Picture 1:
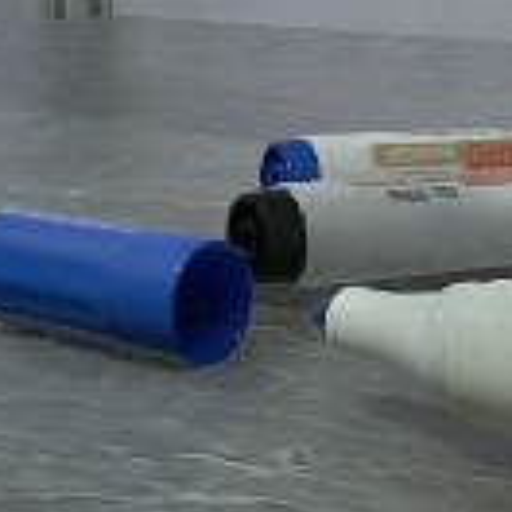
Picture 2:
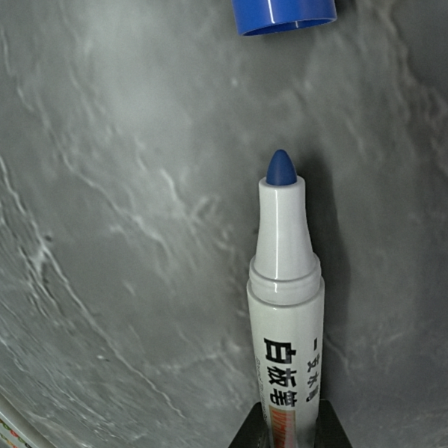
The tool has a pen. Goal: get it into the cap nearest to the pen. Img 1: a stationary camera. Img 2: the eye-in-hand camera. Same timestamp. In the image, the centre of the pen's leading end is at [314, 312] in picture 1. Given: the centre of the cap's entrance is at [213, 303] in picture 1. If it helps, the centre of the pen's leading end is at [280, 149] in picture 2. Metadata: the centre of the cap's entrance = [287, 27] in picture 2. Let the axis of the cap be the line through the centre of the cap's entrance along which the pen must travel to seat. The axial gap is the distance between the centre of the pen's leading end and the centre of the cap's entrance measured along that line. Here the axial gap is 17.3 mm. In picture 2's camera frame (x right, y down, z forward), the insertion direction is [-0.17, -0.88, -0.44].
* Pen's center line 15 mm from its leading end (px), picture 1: [422, 337]
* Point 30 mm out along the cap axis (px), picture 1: [438, 347]
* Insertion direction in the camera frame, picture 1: [-0.80, -0.24, 0.54]
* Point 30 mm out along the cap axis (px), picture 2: [318, 215]
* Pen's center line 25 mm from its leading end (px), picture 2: [285, 289]
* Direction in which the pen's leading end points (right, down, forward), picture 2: [-0.03, -0.90, -0.44]
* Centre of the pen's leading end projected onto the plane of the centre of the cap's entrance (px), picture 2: [258, 30]
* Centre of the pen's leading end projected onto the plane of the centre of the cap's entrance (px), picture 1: [188, 289]
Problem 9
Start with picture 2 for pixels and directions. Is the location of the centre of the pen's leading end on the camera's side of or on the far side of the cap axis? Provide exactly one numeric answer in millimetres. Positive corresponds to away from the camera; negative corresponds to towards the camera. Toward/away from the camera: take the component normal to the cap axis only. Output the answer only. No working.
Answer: -2
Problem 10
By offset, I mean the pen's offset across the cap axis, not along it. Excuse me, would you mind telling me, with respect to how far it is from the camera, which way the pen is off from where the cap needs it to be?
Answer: Too near the camera
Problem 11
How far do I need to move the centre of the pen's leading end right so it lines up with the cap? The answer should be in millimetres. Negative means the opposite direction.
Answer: 4
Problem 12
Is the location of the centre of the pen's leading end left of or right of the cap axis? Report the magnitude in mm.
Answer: 4 mm left
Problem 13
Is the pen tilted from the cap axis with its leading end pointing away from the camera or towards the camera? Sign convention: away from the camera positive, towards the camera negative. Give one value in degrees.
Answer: 1
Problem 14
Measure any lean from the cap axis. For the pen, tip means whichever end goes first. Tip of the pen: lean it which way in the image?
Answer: Left
